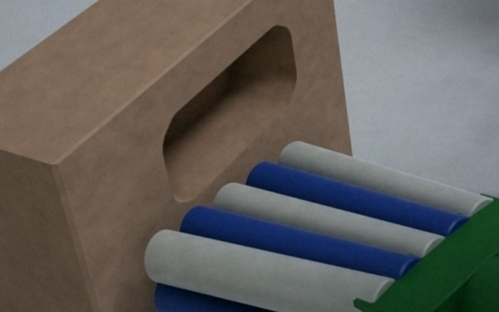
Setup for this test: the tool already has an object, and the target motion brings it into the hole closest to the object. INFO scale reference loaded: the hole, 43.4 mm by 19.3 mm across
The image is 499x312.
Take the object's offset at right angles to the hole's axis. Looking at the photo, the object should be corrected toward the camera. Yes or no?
No
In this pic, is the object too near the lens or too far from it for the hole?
Too near
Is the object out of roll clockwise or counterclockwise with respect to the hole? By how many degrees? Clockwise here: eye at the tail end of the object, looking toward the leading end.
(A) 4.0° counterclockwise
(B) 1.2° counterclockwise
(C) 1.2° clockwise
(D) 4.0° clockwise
D
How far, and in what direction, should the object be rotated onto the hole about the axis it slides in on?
4.0 degrees counterclockwise
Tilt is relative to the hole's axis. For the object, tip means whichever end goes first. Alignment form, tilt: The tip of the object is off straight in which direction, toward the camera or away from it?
The tip is off straight by 11.0° away from the camera.
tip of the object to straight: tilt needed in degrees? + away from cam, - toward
-11.0°
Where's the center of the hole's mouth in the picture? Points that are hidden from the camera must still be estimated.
[234, 110]
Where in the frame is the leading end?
[231, 223]
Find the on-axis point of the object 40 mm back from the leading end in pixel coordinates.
[414, 291]
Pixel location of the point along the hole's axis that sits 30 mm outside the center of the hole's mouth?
[374, 144]
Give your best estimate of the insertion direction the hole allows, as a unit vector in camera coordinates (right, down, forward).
[-0.82, -0.18, 0.54]
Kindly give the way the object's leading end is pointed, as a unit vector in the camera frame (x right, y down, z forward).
[-0.70, -0.17, 0.69]
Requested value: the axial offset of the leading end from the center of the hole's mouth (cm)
1.12 cm
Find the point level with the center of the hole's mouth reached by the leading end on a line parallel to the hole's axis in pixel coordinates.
[181, 207]
